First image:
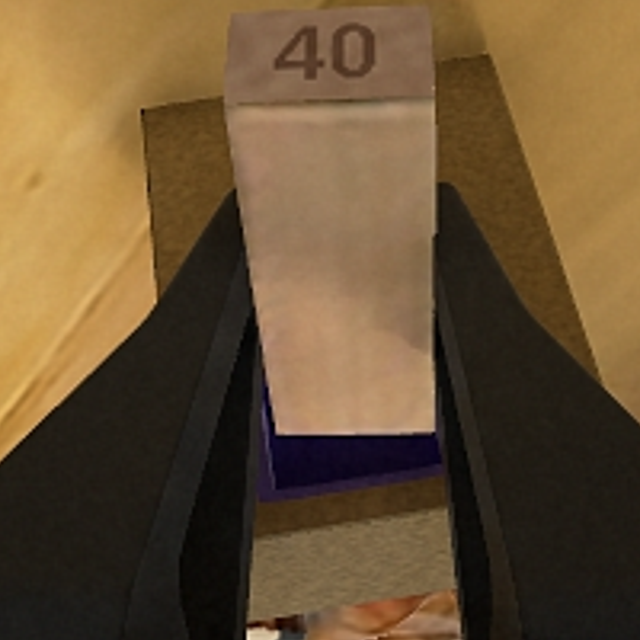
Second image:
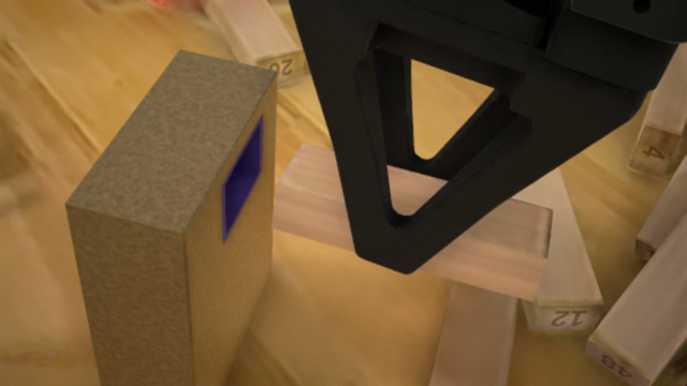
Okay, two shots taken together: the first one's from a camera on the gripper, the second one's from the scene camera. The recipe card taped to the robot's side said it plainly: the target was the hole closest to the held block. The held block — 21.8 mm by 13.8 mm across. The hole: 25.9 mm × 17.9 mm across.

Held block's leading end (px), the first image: (354, 391)
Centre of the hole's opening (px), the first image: (352, 420)
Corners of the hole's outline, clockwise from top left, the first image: (257, 381), (427, 353), (453, 462), (272, 492)
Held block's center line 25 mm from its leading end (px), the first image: (346, 285)
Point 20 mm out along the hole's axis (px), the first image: (344, 347)
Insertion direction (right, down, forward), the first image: [0.10, 0.68, 0.72]
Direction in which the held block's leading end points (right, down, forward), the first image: [0.09, 0.70, 0.71]
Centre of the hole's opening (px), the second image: (243, 178)
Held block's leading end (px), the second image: (286, 184)
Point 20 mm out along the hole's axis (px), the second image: (317, 196)
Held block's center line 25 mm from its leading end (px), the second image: (381, 210)
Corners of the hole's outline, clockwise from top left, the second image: (260, 121), (259, 172), (226, 236), (224, 184)
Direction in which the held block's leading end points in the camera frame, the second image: [-0.96, -0.26, 0.13]
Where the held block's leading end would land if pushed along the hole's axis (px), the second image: (242, 173)
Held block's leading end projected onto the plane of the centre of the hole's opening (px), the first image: (358, 432)
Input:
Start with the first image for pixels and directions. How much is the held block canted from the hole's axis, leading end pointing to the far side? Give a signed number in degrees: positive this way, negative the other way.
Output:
-1
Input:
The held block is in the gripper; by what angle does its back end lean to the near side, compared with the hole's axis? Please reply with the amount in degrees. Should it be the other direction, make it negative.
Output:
-1
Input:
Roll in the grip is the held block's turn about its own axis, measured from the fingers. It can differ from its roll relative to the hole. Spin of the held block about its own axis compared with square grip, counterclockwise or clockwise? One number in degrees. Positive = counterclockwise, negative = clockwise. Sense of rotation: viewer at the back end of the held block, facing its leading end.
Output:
0
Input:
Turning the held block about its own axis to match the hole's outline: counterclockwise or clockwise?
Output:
Counterclockwise
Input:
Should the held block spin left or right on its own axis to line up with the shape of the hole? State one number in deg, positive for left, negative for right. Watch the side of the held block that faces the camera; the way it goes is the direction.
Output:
-9
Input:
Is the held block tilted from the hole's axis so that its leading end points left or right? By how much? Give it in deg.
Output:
1° left
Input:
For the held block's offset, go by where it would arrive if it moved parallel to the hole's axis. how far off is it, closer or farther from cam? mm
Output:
closer, 1.9 mm
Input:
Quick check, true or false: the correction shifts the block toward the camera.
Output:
False
